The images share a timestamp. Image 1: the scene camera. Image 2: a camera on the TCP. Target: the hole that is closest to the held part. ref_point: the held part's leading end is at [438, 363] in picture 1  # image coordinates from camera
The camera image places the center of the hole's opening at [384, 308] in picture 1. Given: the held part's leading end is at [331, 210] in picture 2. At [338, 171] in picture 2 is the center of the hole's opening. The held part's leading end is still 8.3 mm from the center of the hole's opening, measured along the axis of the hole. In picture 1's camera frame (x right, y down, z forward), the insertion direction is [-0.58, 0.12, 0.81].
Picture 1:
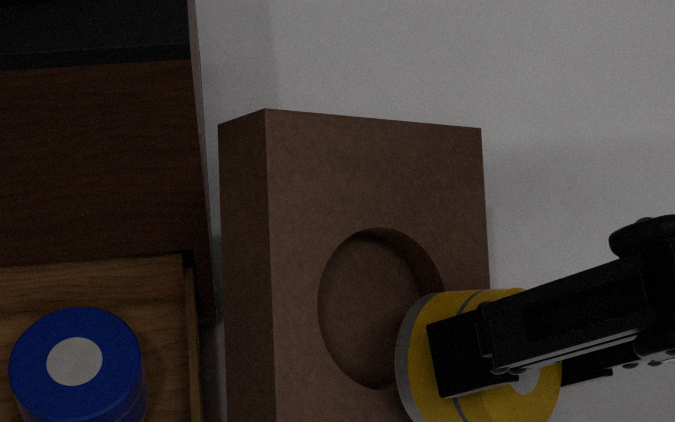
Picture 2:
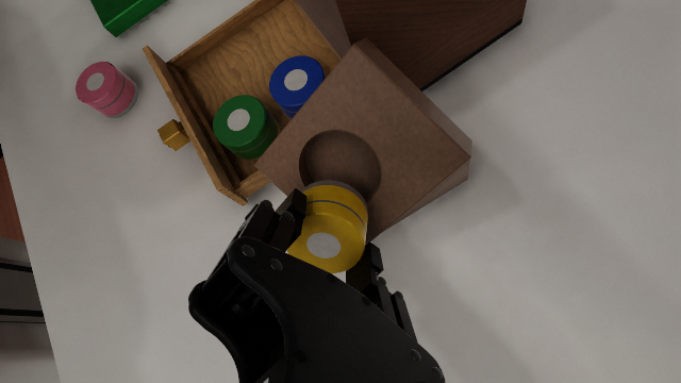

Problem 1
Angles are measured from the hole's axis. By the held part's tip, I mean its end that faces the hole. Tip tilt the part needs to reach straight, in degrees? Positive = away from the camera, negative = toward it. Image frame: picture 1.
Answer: +13°
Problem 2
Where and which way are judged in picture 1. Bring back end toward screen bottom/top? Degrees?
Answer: Toward screen top, 2°
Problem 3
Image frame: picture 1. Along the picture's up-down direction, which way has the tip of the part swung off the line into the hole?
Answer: Upward
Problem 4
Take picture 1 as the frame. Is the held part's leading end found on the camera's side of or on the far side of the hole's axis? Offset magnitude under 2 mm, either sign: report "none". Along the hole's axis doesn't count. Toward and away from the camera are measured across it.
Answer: far side
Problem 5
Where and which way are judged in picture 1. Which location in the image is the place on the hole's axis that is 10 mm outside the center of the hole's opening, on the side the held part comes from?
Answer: [407, 306]
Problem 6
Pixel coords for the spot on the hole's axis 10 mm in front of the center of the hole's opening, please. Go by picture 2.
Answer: [333, 178]
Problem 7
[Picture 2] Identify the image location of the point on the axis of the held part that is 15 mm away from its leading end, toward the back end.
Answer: [327, 229]
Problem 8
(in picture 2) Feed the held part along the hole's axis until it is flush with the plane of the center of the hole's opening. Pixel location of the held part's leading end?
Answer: [336, 203]
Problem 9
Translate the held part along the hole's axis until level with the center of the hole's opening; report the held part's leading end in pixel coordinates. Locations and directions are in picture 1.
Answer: [418, 363]
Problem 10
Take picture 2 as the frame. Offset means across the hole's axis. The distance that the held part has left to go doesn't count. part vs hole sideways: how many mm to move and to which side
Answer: 1.6 mm, right
